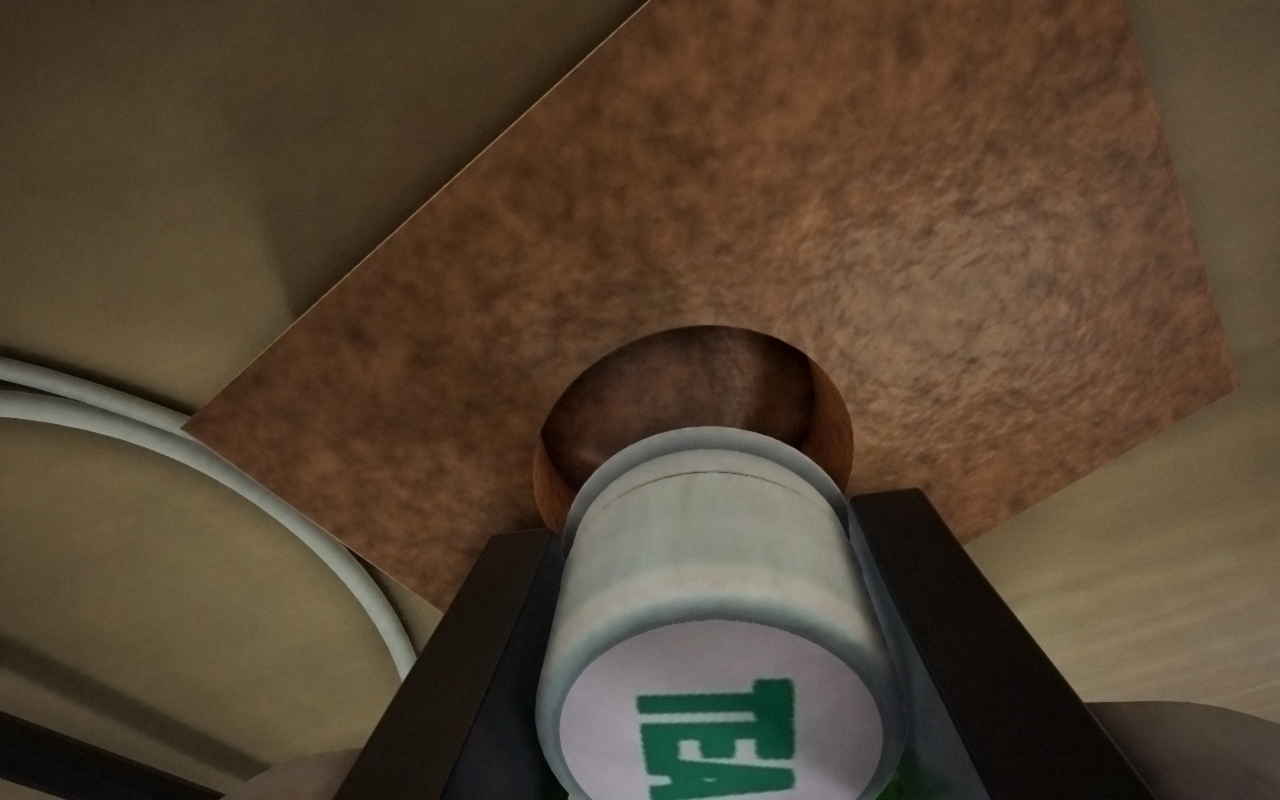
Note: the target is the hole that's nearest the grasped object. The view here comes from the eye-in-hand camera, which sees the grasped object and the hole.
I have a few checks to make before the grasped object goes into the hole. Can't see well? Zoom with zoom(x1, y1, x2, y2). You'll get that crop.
zoom(410, 110, 1100, 800)
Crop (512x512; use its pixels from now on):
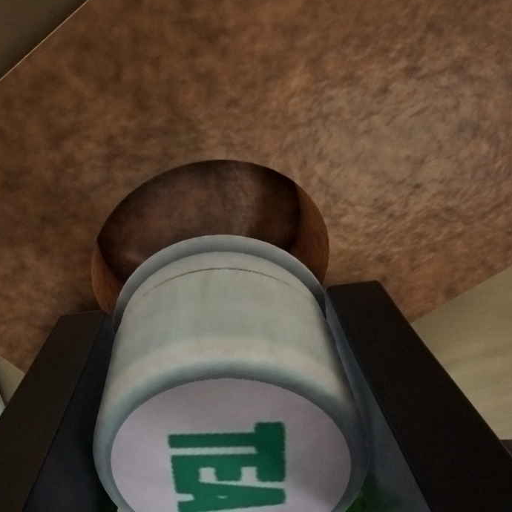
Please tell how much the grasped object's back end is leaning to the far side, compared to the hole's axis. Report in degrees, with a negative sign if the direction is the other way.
-7.0
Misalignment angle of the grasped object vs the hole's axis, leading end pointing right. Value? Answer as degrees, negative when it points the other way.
7.0
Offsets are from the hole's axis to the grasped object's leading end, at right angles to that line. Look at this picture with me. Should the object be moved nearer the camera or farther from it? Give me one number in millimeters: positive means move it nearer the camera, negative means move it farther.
+6 mm
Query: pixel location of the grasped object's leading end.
x=220, y=331
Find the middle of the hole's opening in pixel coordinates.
x=211, y=271
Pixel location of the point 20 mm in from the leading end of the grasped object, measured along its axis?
x=227, y=442
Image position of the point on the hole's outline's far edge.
x=234, y=354
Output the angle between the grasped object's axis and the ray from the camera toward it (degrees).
37.3°
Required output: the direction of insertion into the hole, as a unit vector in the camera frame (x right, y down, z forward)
[-0.09, -0.47, 0.88]
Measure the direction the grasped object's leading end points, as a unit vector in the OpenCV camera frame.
[0.06, -0.40, 0.92]
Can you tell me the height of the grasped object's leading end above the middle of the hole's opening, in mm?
8 mm
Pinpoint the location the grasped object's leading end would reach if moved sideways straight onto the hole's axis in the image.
x=220, y=301
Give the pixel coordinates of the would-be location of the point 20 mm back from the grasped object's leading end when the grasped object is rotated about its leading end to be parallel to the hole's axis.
x=252, y=452
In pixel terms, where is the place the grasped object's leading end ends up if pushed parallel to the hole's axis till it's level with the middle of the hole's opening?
x=212, y=300
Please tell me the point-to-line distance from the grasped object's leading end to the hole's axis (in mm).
6 mm
